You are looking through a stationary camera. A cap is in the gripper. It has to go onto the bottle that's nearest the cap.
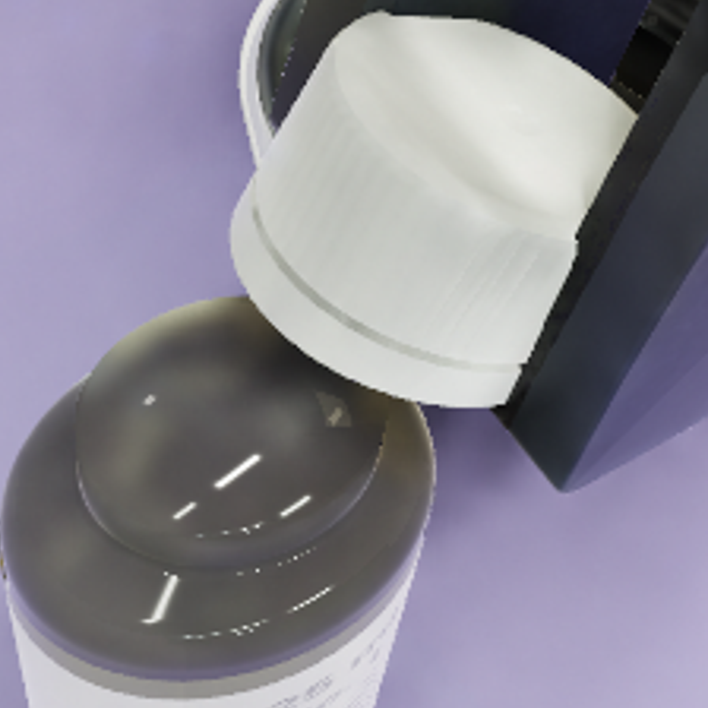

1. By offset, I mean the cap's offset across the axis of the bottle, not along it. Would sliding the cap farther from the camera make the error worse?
Yes
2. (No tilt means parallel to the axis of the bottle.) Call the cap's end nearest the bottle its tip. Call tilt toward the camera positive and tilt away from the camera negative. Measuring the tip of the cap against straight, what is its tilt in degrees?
+12°
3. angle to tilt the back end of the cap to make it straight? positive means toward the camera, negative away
+12°
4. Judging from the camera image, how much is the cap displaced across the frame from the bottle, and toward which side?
9 mm toward the right
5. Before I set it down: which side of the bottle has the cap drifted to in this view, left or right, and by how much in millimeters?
Right, 9 millimeters
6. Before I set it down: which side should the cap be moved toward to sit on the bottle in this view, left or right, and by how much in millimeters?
Left, 9 millimeters
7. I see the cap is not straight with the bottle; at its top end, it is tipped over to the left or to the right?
It is tipped to the right.
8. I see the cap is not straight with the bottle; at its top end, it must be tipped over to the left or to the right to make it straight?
It must be tipped to the left.
